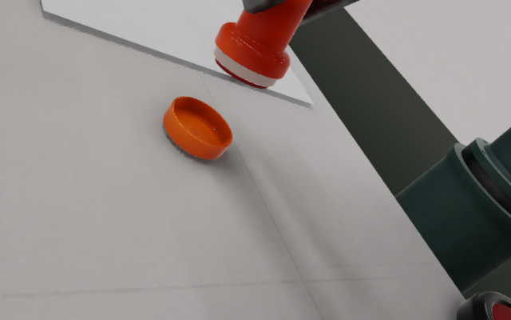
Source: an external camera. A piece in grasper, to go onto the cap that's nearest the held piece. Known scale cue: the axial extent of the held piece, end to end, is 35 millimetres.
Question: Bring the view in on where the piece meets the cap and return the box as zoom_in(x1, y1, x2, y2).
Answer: zoom_in(100, 0, 330, 230)
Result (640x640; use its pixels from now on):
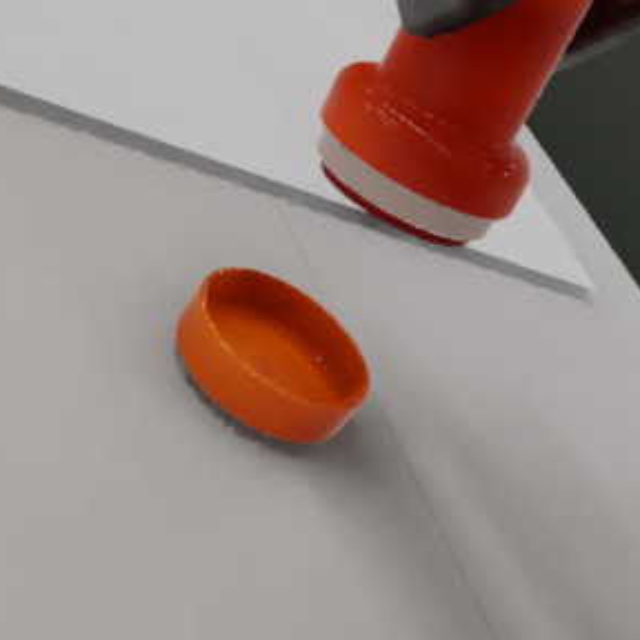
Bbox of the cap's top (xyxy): [201, 265, 370, 409]

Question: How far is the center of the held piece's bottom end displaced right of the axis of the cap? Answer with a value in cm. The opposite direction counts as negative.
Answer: +0.04

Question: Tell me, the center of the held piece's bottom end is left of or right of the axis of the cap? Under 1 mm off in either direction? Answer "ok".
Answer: ok
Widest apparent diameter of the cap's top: 200 px
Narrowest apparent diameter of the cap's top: 96 px
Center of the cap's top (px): (288, 335)

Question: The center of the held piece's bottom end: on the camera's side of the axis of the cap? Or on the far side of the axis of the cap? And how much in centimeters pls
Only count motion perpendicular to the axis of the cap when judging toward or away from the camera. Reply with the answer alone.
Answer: Far side, 0.20 cm

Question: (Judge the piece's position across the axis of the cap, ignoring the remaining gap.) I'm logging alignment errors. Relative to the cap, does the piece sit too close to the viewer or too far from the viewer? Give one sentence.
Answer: It sits too far from the viewer.
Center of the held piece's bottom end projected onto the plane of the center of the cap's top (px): (295, 331)

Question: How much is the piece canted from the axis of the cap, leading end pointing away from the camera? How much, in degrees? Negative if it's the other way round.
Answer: -5.4

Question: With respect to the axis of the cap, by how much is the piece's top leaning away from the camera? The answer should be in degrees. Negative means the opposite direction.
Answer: +5.4
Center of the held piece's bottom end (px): (395, 200)
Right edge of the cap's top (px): (368, 396)

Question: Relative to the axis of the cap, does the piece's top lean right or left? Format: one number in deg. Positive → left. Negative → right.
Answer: +9.1
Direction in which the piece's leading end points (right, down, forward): [-0.47, 0.78, 0.41]
